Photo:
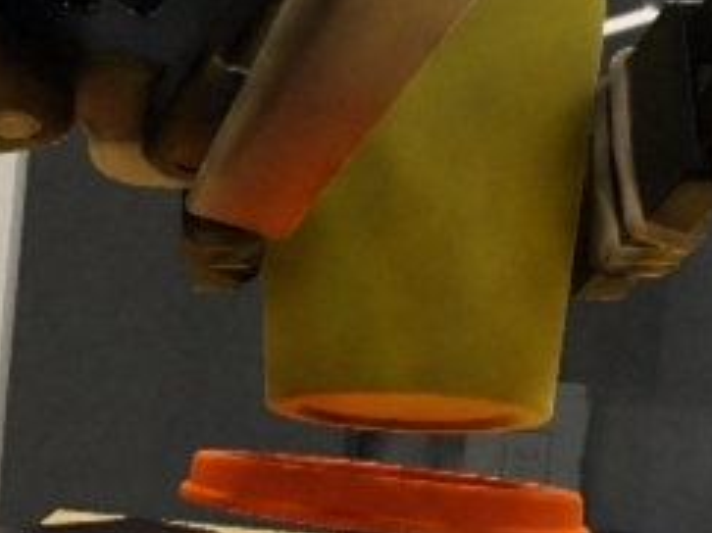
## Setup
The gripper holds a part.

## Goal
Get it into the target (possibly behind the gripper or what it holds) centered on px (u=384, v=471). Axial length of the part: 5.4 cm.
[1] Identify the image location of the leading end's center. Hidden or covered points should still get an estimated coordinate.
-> [404, 415]
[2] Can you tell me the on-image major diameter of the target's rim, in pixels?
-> 307 px
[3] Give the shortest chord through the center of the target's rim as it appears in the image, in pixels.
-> 13 px
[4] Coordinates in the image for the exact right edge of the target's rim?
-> [542, 488]
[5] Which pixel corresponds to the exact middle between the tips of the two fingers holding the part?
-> [406, 232]
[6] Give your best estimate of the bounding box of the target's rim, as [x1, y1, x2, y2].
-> [235, 456, 541, 489]
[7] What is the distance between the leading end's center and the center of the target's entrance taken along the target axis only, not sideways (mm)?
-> 7.5 mm
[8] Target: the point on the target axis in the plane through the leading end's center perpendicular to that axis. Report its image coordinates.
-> [389, 414]
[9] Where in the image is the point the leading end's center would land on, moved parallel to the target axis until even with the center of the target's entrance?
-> [398, 473]
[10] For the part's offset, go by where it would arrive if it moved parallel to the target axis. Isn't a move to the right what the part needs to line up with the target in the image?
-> No
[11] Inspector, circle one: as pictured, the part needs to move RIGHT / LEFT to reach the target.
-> Left
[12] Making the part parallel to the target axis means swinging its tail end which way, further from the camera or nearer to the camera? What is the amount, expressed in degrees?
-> nearer, 8°
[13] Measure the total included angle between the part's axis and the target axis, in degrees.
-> 8°
